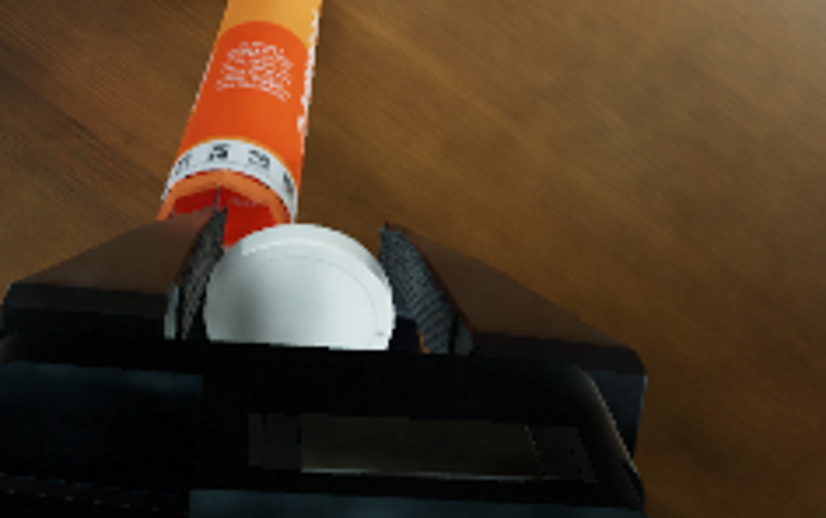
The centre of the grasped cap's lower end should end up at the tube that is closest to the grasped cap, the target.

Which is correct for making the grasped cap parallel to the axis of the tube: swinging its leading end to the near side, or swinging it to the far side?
Near side

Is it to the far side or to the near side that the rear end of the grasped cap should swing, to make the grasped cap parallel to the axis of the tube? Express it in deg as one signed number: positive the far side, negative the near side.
3
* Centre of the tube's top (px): (222,239)
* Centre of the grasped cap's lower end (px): (298,299)
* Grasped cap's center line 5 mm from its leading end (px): (298,320)
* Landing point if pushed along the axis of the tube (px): (303,253)
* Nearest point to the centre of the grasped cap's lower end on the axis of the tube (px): (212,284)
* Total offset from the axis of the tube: 1.6 cm
